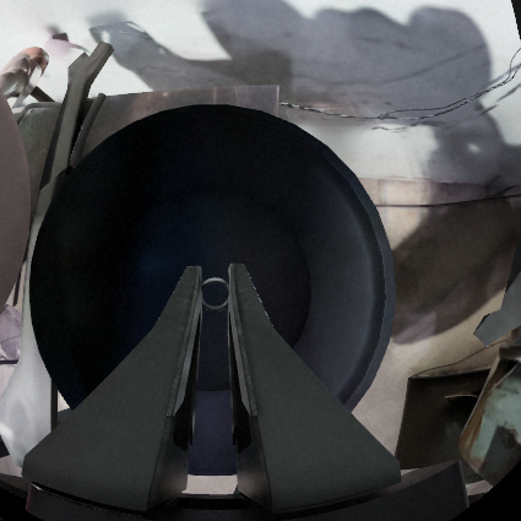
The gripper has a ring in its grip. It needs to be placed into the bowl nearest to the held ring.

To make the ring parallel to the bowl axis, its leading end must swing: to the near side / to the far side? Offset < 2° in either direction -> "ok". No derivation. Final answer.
near side
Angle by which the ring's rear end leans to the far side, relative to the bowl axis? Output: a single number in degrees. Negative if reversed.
-15
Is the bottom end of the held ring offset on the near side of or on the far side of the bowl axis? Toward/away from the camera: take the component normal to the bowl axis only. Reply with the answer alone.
near side
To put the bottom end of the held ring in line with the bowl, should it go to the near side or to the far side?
far side
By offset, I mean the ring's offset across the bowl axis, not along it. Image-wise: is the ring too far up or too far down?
Too far down
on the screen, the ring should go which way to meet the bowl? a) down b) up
b
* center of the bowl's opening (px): (171,291)
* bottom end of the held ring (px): (215,293)
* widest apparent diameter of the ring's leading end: 33 px
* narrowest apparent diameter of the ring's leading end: 31 px
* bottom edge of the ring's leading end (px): (216,308)
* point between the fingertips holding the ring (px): (215,275)
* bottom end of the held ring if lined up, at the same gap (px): (154,291)
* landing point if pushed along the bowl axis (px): (226,292)
